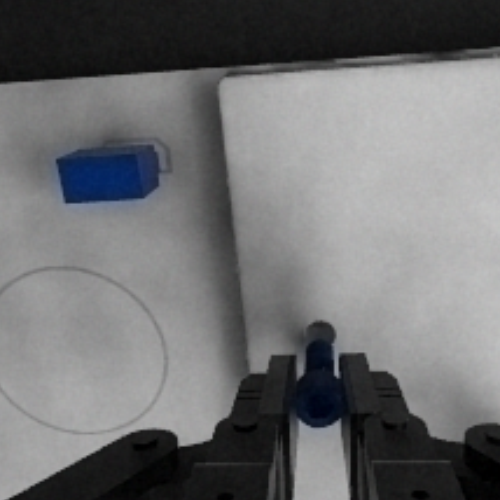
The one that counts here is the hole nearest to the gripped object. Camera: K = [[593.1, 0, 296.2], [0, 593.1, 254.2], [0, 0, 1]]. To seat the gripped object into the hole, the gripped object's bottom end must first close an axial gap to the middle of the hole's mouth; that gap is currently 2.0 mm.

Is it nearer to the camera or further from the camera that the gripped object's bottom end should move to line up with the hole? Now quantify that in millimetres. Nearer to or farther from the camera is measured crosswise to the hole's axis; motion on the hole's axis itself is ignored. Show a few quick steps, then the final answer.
Leading end at [319, 351], hole at [320, 335]
Gap along the axis ≈ 2.0 mm
Pushed straight in, it lands at [319, 348]
Its miss has a component of 13.0 px further from the camera
Scale that way ≈ 3.0 px/mm
Offset = 13.0 / 3.0 = 4.3 mm
Answer: 4.3 mm nearer

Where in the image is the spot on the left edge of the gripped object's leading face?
[305, 350]

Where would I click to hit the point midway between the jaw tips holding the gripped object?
[318, 399]

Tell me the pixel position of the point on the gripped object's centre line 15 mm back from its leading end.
[319, 379]

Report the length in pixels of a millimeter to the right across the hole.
3.4

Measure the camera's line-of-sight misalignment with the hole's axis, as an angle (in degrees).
27

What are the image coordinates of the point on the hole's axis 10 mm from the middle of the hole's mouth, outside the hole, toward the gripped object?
[319, 351]

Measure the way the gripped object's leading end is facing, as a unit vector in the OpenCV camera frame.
[0.05, -0.36, 0.93]

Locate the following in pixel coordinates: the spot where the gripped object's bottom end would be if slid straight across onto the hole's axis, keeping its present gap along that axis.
[320, 338]
